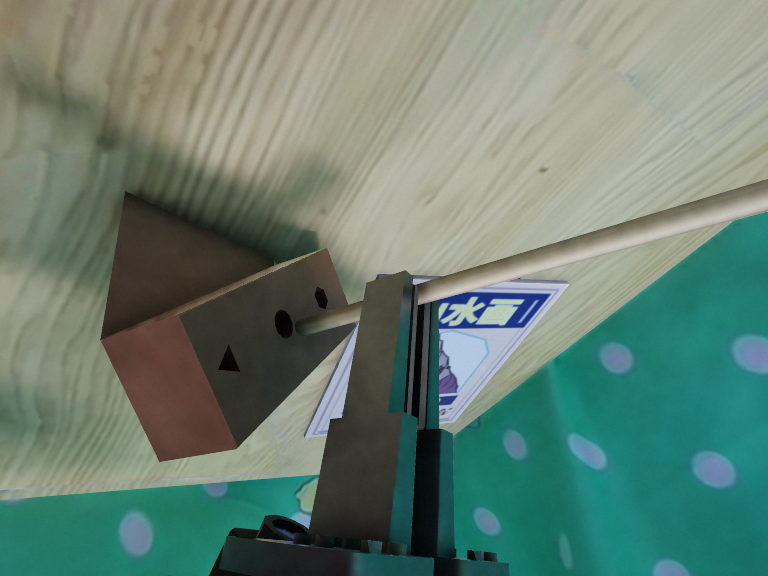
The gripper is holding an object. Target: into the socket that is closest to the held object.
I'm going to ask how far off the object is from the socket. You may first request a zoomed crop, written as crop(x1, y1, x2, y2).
crop(270, 270, 400, 400)
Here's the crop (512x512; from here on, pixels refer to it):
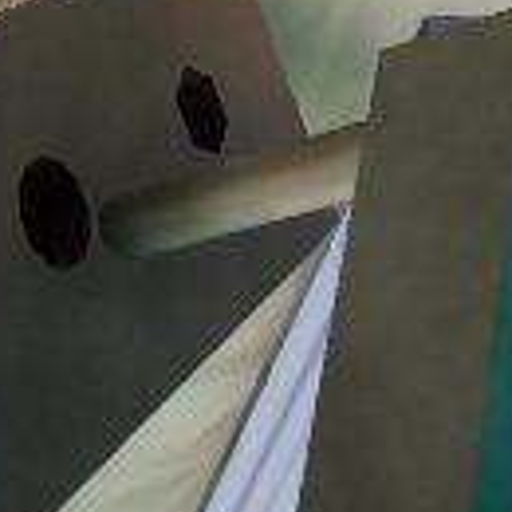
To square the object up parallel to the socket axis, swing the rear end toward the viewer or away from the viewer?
Away
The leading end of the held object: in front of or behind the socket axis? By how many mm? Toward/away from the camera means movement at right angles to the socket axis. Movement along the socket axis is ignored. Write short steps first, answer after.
Leading end at [117, 228], socket at [55, 212]
Gap along the axis ≈ 3.7 mm
Pushed straight in, it lands at [86, 237]
Its miss has a component of 23.6 px away from the viewer
Scale that way ≈ 5.96 px/mm
Offset = 23.6 / 5.96 = 4.0 mm
Final answer: Behind, 4.0 mm
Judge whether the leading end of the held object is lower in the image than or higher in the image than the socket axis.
Lower
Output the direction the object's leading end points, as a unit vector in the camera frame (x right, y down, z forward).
[-0.79, 0.25, 0.56]
